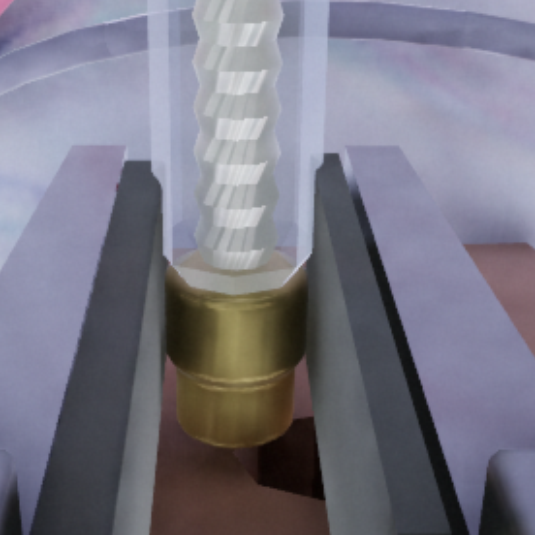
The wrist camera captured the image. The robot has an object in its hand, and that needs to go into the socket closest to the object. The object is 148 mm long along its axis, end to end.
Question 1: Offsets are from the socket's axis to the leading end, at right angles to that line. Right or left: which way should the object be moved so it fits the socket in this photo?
right
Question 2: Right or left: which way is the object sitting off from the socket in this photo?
left
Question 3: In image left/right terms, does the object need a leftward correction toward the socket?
No
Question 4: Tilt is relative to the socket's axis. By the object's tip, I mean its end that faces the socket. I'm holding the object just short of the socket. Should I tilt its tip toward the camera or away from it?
Toward the camera.
